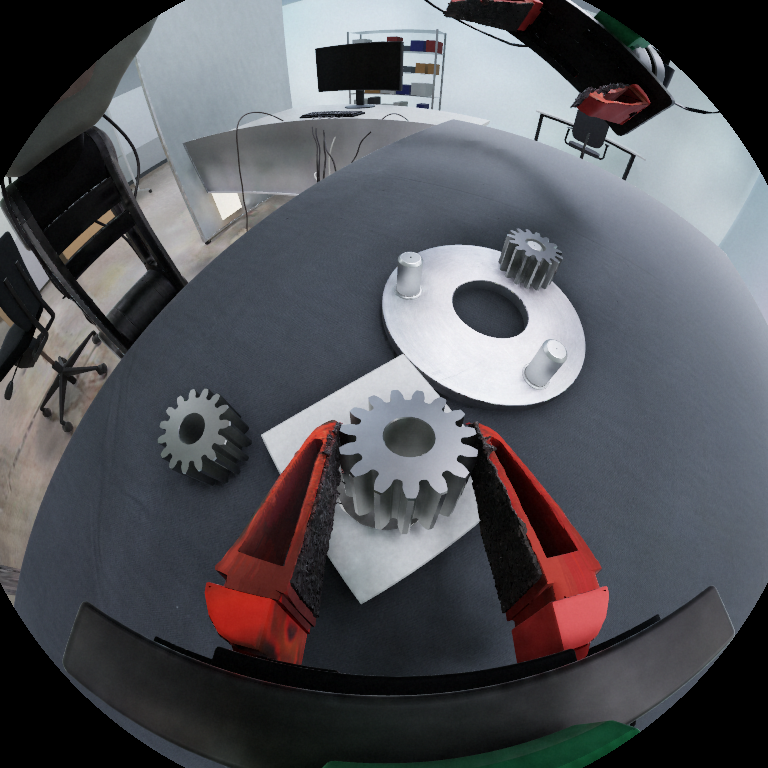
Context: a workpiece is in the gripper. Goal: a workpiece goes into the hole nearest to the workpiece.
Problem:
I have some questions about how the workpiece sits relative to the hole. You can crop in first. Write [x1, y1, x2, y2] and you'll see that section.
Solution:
[260, 390, 530, 660]
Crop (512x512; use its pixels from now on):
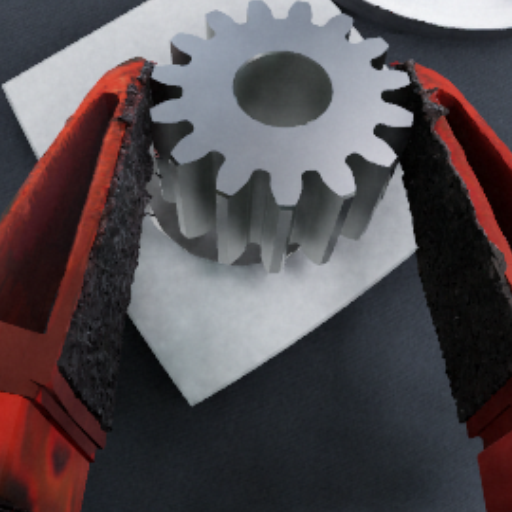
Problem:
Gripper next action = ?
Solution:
Swing the workpiece's top 20° toward the bottom of the picture, pivoting on its bottom. Move the workpiece 6 mm left and 5 mm toward the top of the picture. Then push it straight in.
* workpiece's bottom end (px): (272, 171)
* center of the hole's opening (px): (242, 156)
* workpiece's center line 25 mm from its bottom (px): (282, 88)
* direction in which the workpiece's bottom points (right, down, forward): [-0.01, 0.76, 0.65]
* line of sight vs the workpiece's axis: 32°
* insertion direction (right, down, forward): [-0.01, 0.50, 0.87]
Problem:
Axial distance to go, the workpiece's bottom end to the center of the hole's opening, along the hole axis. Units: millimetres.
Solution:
Can't tell exactly when looking along the axis: probably 4 to 17 mm. A look from the side would help.
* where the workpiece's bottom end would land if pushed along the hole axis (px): (270, 178)
